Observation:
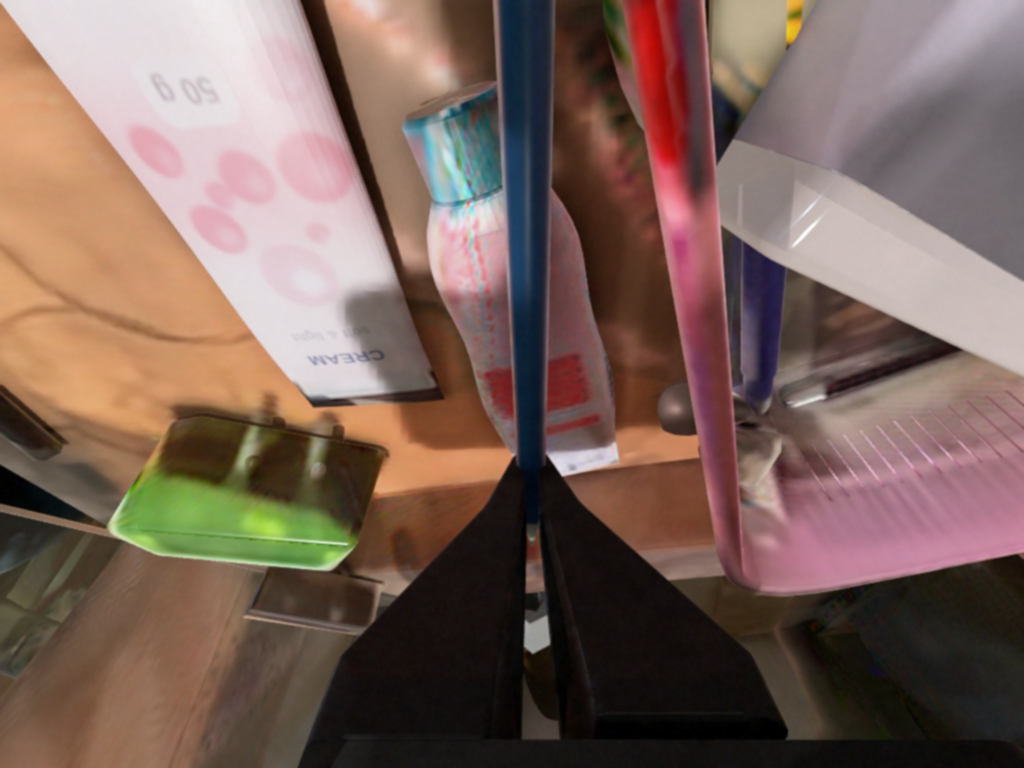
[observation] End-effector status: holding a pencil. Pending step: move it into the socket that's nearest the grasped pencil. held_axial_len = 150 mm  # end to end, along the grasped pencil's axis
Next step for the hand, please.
Swing the pencil's back end 3.2 degrees towards the camera, pivoting on its leading end. Move the pencil 2 mm left and 2 mm away from the camera. Then slide it straight in.
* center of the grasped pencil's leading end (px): [532, 545]
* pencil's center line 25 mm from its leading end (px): [531, 502]
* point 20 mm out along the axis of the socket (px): [530, 581]
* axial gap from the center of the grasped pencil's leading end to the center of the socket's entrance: 54 mm
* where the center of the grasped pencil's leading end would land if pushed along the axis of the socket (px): [535, 603]
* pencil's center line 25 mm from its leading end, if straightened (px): [529, 506]
